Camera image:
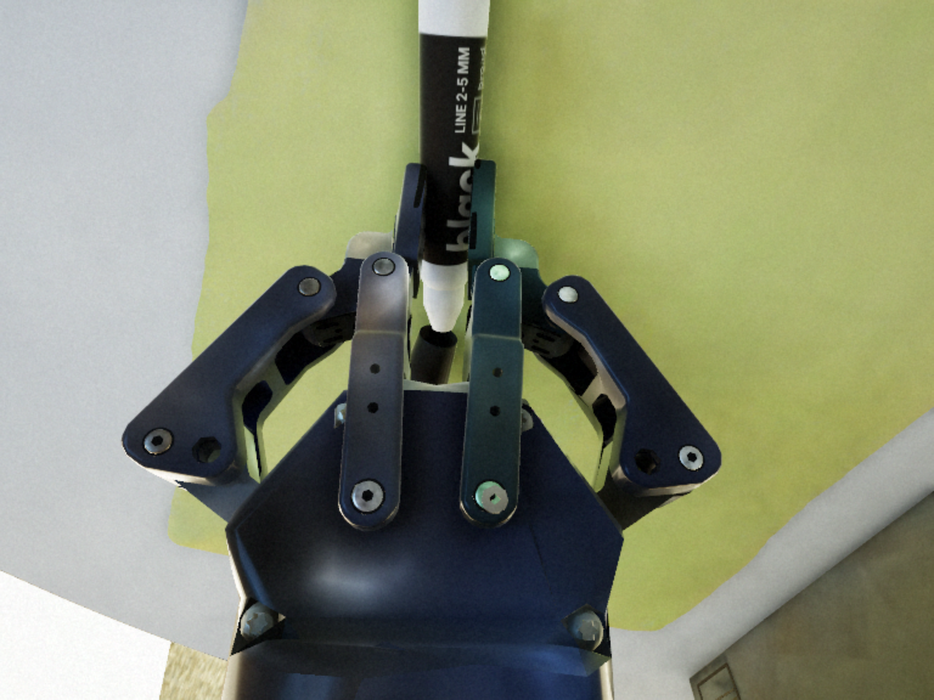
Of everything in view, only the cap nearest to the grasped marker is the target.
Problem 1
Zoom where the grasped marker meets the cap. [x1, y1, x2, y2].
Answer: [350, 190, 570, 410]
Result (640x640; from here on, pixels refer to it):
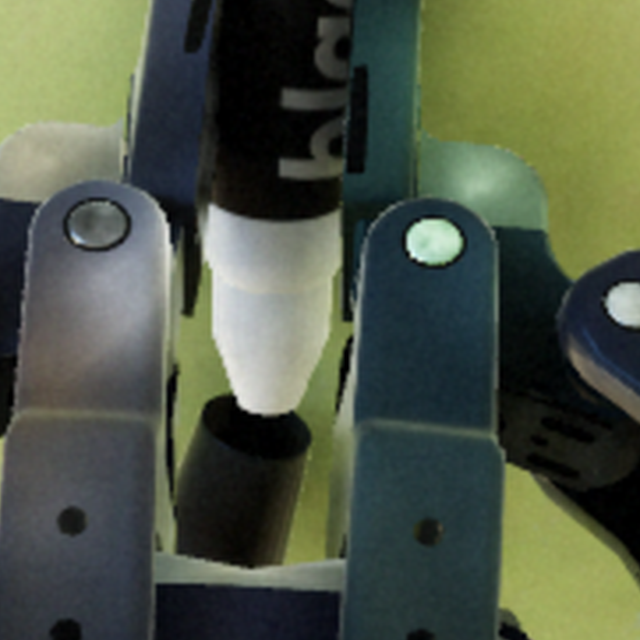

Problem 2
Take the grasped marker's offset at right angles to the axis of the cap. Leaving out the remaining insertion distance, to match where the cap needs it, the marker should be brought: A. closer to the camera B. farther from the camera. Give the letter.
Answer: B

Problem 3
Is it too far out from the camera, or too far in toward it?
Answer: Too far in toward the camera, 2.1 mm.

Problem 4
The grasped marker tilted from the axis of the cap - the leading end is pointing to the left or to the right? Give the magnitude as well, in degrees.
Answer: right, 13°

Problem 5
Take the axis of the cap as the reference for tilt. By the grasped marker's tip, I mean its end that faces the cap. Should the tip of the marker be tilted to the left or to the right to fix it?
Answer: The tip should be tilted to the left.

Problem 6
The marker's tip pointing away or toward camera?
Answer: away

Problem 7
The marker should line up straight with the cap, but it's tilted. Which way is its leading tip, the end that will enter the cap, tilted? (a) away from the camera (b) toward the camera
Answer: a
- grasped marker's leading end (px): (268, 397)
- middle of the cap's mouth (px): (256, 427)
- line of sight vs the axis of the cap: 58°

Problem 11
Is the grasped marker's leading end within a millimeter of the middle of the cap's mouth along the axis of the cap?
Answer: no
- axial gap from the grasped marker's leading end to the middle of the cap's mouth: 6.0 mm
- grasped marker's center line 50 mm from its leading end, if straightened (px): (385, 19)
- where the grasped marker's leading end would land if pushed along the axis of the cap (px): (256, 436)
